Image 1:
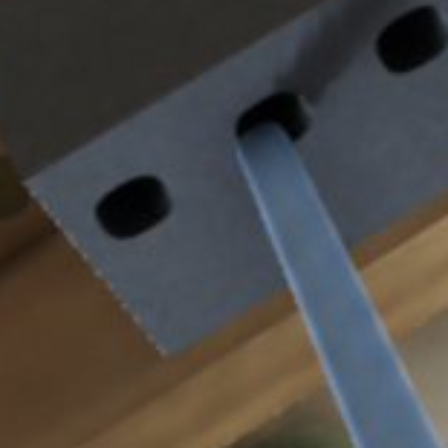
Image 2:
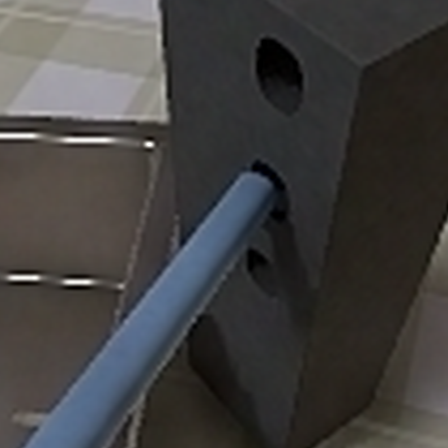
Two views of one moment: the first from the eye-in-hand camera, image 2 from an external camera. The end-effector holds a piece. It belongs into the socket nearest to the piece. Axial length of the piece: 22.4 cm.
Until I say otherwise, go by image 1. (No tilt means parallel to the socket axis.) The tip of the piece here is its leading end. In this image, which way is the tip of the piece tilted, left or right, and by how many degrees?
Right, 2 degrees
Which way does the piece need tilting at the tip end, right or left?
Left
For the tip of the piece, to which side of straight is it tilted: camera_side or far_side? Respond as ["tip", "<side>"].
["tip", "far_side"]
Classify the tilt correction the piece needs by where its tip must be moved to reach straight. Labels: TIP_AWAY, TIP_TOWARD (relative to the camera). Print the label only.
TIP_TOWARD
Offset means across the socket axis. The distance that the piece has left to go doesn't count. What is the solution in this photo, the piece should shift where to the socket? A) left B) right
B
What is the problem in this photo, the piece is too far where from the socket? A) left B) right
A
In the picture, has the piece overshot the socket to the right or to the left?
It has overshot to the left.
